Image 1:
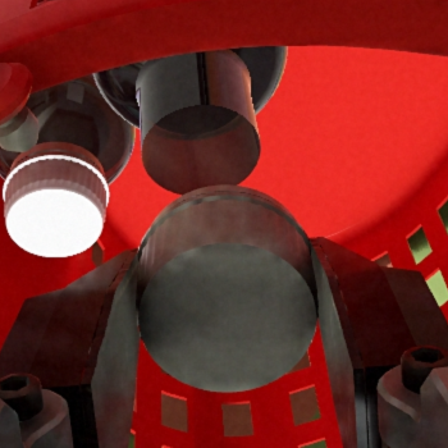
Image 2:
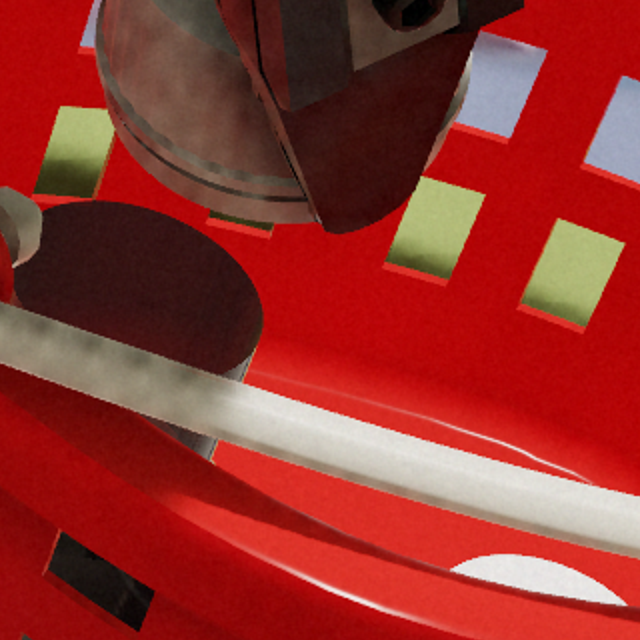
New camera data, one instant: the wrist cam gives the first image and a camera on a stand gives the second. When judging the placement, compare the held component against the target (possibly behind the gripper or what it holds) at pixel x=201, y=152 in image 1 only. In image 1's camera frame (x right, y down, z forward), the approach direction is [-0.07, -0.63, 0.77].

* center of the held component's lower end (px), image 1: (225, 257)
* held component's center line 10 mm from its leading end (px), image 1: (226, 289)
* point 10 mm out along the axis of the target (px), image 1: (206, 189)
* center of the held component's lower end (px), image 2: (278, 91)
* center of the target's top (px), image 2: (135, 289)
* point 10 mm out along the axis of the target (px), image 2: (170, 198)
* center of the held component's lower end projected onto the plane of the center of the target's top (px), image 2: (211, 262)
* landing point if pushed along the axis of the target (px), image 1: (214, 185)

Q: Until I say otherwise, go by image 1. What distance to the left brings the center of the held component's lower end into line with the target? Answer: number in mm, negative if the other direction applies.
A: 1.7

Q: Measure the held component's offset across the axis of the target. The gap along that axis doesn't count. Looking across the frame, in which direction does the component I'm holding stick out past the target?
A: To the right.

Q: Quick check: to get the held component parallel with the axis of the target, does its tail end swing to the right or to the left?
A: right

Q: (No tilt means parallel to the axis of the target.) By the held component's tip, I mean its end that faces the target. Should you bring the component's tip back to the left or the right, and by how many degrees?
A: The left, 3°

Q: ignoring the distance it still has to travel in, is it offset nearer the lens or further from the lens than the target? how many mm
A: further from the lens, 8.4 mm

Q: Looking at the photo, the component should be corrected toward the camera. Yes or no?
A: Yes

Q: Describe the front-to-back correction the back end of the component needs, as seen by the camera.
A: Leaning away from the camera

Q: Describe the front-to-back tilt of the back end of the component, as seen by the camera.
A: Leaning toward the camera

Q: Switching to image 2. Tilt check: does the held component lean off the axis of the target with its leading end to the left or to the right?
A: right

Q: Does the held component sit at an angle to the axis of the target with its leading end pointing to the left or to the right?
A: right
